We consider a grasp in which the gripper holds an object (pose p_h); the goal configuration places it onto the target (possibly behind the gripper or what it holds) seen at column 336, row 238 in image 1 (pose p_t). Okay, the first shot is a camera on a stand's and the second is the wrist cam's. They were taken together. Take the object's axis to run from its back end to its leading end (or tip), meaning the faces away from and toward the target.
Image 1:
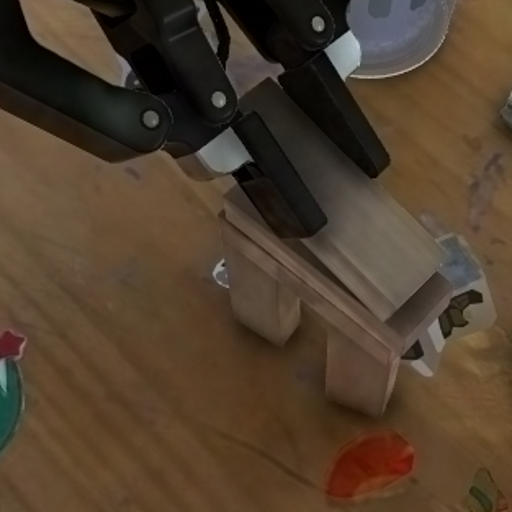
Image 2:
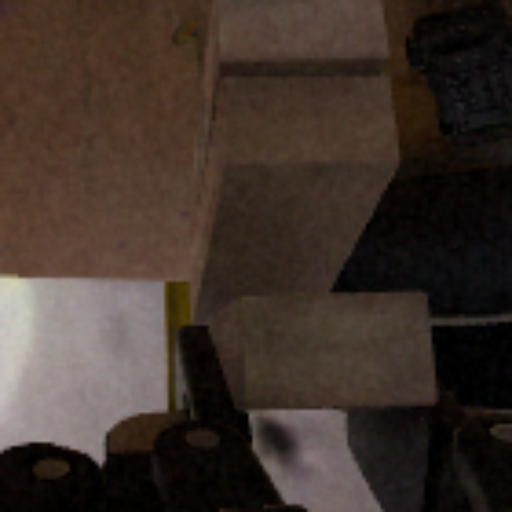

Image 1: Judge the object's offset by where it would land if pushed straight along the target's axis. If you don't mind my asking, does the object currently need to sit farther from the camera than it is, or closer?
closer

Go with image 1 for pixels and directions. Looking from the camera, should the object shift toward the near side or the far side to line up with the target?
Near side

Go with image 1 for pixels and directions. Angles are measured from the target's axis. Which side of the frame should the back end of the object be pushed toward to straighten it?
Left

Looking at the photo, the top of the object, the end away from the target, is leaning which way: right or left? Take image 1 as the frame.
right

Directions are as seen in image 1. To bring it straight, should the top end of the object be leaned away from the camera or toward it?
Lean it 7 degrees away from the camera.

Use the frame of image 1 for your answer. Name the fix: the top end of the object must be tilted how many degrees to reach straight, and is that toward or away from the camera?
7 degrees away from the camera

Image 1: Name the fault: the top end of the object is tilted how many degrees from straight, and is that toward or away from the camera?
7 degrees toward the camera

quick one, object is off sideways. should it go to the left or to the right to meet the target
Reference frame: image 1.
to the right

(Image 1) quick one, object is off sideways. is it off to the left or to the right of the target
to the left
